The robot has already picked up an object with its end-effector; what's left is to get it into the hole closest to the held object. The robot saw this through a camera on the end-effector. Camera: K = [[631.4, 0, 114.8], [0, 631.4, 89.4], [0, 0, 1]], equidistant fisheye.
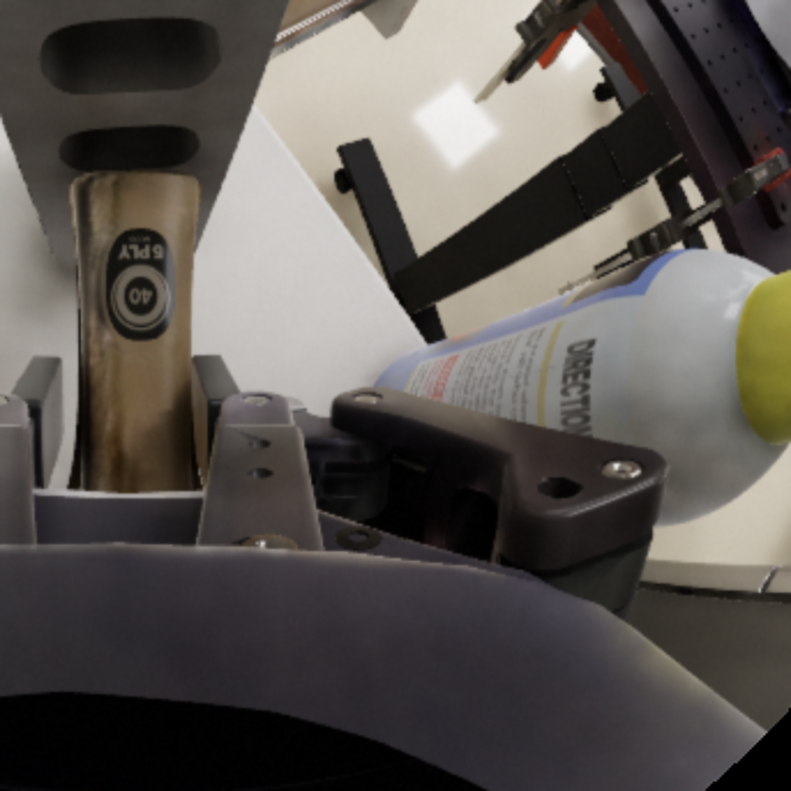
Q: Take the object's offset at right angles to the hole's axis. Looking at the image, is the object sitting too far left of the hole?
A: No
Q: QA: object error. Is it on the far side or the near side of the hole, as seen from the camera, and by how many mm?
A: Far side, 11.1 mm
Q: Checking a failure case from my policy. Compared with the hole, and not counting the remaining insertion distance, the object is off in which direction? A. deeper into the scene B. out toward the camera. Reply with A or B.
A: A
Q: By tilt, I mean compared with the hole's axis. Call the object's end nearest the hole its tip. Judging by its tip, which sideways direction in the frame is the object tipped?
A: Right
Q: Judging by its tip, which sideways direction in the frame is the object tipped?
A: Right
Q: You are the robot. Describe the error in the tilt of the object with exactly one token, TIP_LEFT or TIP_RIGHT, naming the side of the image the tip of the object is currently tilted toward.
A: TIP_RIGHT
